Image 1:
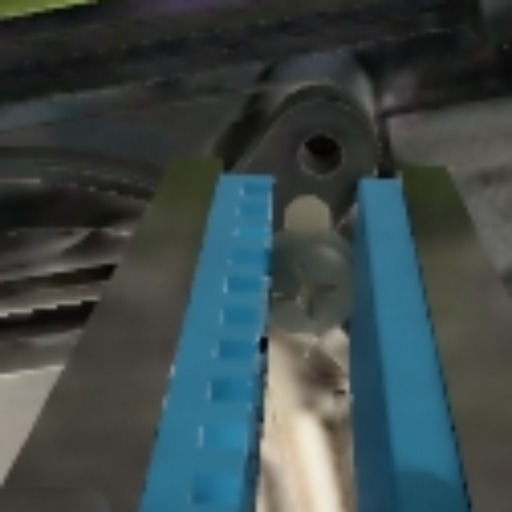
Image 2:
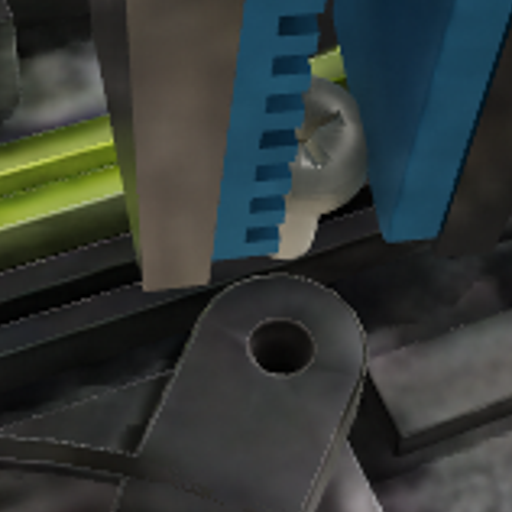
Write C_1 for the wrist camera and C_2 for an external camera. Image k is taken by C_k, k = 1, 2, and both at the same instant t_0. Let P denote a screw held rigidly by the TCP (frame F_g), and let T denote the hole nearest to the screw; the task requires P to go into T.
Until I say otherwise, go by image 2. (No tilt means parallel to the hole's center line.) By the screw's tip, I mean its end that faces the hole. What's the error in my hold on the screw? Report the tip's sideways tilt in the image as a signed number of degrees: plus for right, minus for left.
-1.9°

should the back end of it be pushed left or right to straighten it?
left

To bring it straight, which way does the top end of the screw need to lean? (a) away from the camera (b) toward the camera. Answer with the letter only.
a

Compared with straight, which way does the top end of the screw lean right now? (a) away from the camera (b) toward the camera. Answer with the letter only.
b

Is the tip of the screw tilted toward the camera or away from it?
away

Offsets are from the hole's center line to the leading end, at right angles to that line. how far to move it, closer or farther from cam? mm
farther, 0.8 mm

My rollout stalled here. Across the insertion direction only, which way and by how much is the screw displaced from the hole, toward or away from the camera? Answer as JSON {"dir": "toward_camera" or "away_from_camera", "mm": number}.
{"dir": "toward_camera", "mm": 0.8}

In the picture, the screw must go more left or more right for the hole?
More right

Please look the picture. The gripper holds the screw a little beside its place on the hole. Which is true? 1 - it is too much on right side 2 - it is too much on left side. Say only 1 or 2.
2

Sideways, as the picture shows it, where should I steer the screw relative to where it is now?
Further right
